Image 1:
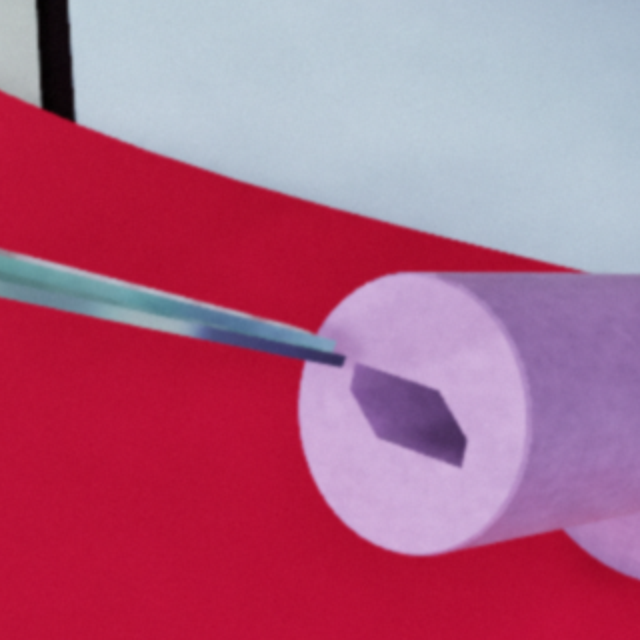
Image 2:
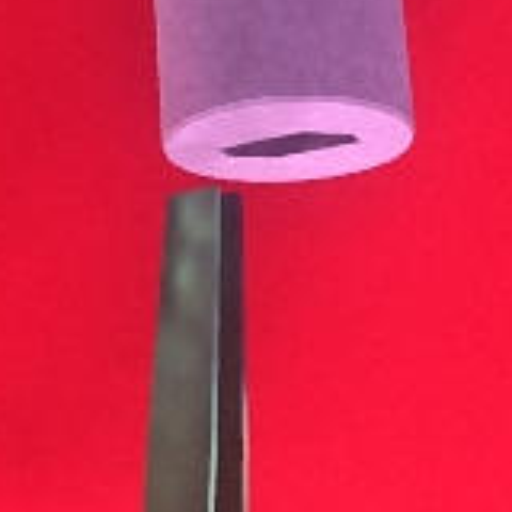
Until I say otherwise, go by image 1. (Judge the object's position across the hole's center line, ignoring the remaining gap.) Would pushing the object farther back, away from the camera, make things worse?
Yes
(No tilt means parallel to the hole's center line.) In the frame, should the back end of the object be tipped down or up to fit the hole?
down
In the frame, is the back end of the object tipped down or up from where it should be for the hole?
up
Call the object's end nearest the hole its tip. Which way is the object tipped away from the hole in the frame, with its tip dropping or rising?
dropping
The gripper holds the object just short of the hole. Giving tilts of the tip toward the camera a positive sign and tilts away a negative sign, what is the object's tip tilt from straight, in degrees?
-3°
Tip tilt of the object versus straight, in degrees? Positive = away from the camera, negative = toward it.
+3°
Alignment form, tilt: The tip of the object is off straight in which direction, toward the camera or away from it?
The tip is off straight by 3° away from the camera.
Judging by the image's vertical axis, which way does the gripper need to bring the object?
Down
